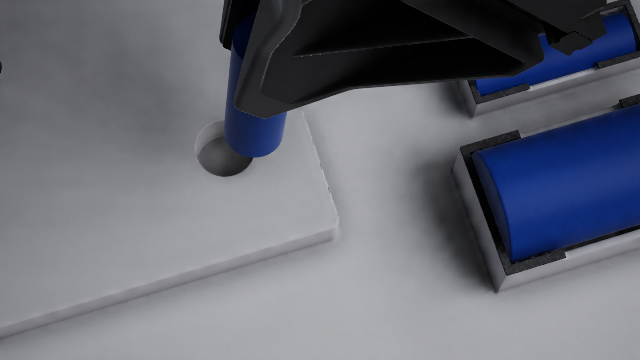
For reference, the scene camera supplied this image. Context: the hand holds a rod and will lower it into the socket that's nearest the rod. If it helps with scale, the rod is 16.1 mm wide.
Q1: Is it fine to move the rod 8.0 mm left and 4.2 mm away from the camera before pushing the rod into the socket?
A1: Not yet. Swing the rod's back end 4 degrees left and 7 degrees towards the camera, pivoting on its bottom. Then make that move, and guide it straight in.

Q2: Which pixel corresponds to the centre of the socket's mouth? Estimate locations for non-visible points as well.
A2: (224, 148)

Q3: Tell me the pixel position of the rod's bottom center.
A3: (253, 131)

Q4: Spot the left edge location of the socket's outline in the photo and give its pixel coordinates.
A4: (195, 149)

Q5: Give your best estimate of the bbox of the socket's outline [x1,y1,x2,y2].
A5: [195, 120, 254, 175]

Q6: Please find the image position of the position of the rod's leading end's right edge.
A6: (283, 131)

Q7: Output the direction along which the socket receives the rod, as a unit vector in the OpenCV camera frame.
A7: [-0.04, 0.31, 0.95]

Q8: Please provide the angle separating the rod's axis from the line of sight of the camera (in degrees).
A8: 27 degrees

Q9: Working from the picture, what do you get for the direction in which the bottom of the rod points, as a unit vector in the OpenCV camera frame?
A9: [-0.10, 0.43, 0.90]

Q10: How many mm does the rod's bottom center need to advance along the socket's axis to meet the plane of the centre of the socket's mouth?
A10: 24.6 mm

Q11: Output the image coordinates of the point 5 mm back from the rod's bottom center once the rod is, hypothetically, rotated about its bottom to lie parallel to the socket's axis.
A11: (253, 125)

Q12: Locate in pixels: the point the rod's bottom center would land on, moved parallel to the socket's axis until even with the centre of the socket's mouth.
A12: (253, 161)
